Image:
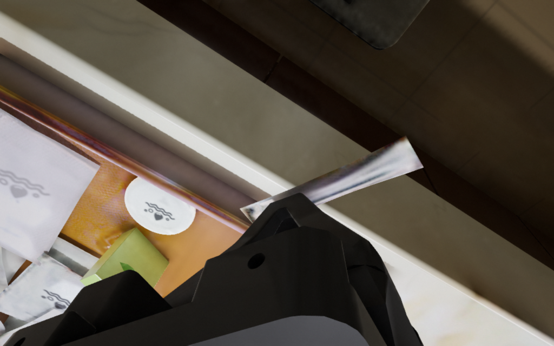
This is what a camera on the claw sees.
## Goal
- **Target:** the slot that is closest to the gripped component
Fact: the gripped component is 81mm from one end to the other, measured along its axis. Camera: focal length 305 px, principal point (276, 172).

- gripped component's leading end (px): (249, 220)
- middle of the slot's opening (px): (130, 271)
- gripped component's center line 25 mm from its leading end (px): (293, 202)
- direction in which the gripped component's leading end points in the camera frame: [-0.85, 0.39, 0.35]
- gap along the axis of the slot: 95 mm
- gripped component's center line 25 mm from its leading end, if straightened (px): (293, 202)
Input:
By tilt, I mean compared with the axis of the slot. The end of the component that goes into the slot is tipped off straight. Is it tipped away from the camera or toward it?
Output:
toward
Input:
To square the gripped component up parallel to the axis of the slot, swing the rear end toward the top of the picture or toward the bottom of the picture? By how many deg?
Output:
0°
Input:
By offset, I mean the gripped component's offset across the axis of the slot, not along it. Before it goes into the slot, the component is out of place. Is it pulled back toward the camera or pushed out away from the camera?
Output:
Pulled back
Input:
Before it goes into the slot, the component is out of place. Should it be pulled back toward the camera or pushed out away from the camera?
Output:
Pushed out
